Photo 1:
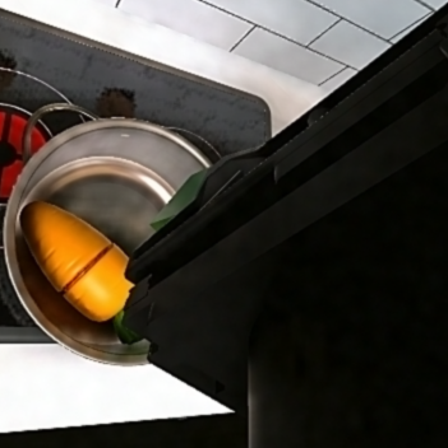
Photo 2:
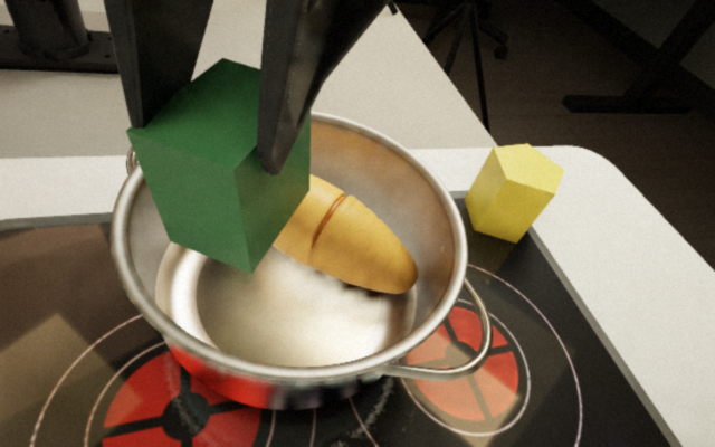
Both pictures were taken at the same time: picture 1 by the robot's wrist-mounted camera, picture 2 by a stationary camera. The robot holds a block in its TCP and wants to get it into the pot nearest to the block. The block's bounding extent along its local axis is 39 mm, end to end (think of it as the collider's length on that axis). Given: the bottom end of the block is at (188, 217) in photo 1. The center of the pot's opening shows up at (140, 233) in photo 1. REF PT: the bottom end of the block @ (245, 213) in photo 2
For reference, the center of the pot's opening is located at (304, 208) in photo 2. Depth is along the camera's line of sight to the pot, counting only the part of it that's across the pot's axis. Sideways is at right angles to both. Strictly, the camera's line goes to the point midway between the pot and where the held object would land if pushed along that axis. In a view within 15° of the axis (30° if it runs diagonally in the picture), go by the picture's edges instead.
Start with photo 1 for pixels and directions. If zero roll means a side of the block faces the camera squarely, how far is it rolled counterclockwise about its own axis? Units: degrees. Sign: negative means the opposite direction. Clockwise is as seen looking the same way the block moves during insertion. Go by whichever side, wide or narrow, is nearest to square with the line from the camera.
29
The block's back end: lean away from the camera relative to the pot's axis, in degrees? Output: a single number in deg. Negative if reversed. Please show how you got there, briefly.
Leading end at (188, 217)
10 mm back along its center line: (199, 214)
If it were straight, that would be at (198, 213)
The difference has a component of 1.4 px away from the camera
At about 1.77 px/mm, that's 1.4 / 1.77 = 0.8 mm
Its back end leans asin(0.8 / 10) = 5° that way, so its leading end points towards the camera
So: 5
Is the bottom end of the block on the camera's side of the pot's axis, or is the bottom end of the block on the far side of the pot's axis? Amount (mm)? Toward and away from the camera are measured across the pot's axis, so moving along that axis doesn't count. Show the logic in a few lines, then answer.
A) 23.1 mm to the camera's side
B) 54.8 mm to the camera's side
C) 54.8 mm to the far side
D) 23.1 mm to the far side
Photo 1: leading end at (188, 217), pot at (140, 233)
Photo 2: leading end at (245, 213), pot at (304, 208)
Let g be the gap along the axis, d the offset away from photo 1's camera, and s the offset downward in photo 1
s ≈ 3.0 mm
In photo 1 it looks 24.9 mm out along the axis: 0.39 g + 0.92 d - 0.02 s = 24.9
In photo 2 it looks -4.6 mm out along the axis: 0.68 g - 0.54 d + 0.5 s = -4.6
Solving: g = 9.4 mm, d = 23.1 mm
So: D
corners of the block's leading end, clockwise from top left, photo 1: (190, 175), (223, 212), (185, 262), (149, 224)
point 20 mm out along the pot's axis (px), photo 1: (156, 225)
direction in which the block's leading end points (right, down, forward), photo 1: [-0.55, 0.20, 0.81]
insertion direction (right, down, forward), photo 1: [-0.46, 0.23, 0.85]
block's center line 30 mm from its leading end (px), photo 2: (232, 135)
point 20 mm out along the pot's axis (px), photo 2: (311, 166)
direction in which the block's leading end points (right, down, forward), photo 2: [-0.10, 0.65, 0.76]
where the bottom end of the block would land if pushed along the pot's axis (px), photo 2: (245, 232)
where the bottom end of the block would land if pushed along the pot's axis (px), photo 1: (180, 221)
